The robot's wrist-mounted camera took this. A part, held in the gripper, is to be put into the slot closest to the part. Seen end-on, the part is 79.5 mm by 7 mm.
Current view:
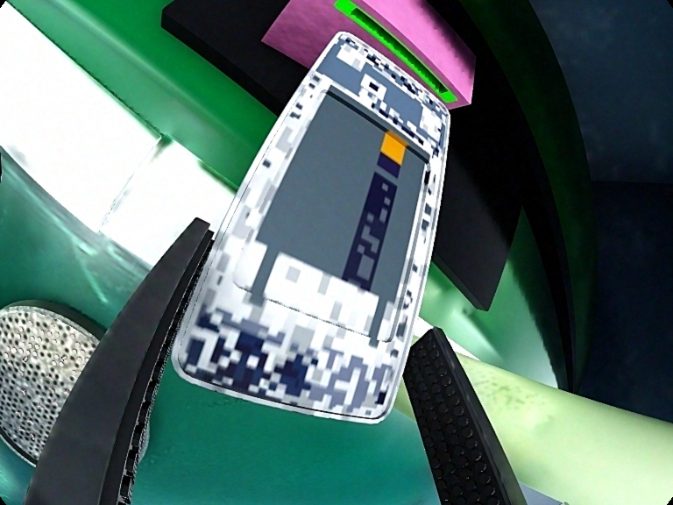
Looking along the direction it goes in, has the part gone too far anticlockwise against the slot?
Yes

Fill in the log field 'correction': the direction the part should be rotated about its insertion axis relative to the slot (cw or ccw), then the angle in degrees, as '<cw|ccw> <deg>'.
cw 9.6

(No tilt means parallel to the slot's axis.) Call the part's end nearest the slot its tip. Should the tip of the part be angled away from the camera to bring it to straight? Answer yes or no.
no

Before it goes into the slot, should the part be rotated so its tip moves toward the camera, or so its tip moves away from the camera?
It should be rotated so its tip moves toward the camera.

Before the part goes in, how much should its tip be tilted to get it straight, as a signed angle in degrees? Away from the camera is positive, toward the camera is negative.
-13.8°

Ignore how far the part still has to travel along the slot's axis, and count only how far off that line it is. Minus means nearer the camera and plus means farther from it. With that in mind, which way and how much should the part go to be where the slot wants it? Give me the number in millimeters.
+2 mm
